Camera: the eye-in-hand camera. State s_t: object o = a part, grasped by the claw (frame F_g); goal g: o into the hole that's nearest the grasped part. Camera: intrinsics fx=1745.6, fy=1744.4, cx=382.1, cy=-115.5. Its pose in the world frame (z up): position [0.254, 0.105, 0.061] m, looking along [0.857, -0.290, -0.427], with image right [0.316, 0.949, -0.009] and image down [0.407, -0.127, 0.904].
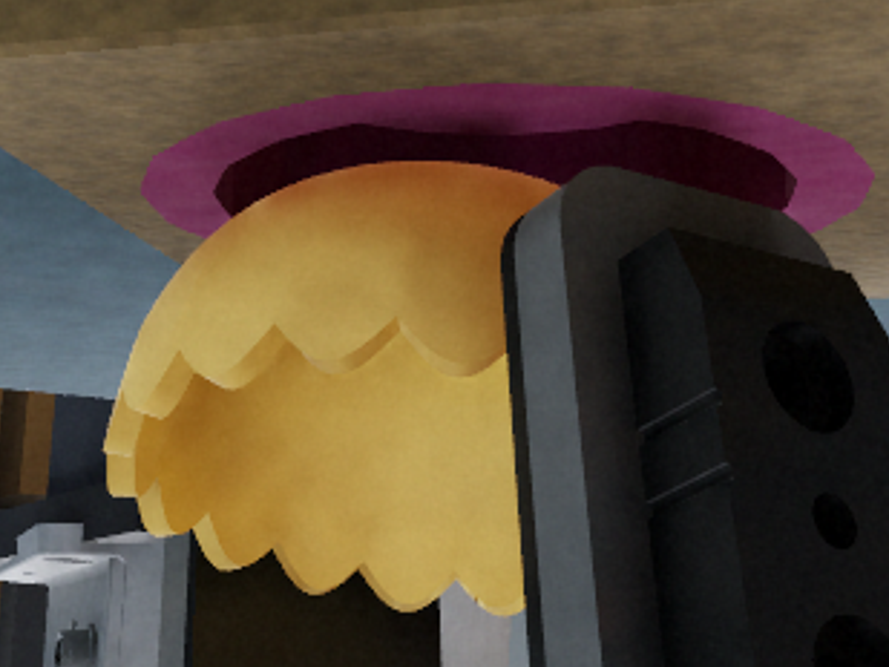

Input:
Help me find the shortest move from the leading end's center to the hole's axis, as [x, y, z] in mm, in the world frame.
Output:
[1.5, 4.3, 0.0]
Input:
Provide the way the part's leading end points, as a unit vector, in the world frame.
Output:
[0.27, -0.01, -0.96]
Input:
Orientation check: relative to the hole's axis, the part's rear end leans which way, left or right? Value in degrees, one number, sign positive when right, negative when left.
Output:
-3
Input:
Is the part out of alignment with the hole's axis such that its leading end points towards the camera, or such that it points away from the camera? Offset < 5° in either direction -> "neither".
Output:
away
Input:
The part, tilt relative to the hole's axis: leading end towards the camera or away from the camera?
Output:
away
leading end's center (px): (444, 245)
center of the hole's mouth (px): (502, 199)
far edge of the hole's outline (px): (499, 266)
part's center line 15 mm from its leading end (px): (432, 430)
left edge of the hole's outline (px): (215, 201)
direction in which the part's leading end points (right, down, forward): [0.08, -0.76, 0.65]
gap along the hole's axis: 3.7 mm
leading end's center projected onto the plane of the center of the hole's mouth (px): (444, 199)
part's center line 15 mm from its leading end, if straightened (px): (446, 445)
